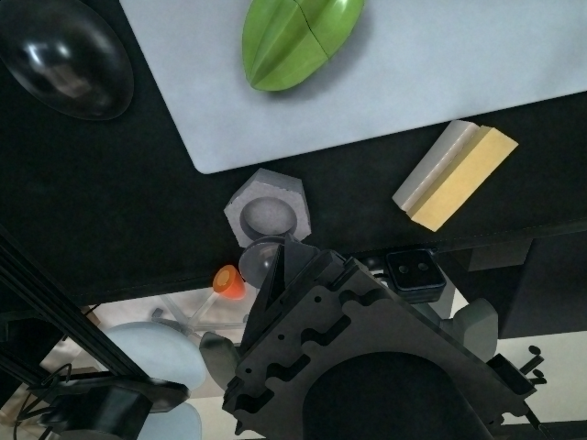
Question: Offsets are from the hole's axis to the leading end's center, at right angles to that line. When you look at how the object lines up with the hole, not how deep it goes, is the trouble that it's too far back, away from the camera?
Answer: Yes
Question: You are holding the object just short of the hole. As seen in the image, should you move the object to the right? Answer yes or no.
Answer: No
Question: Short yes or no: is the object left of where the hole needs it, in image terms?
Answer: No
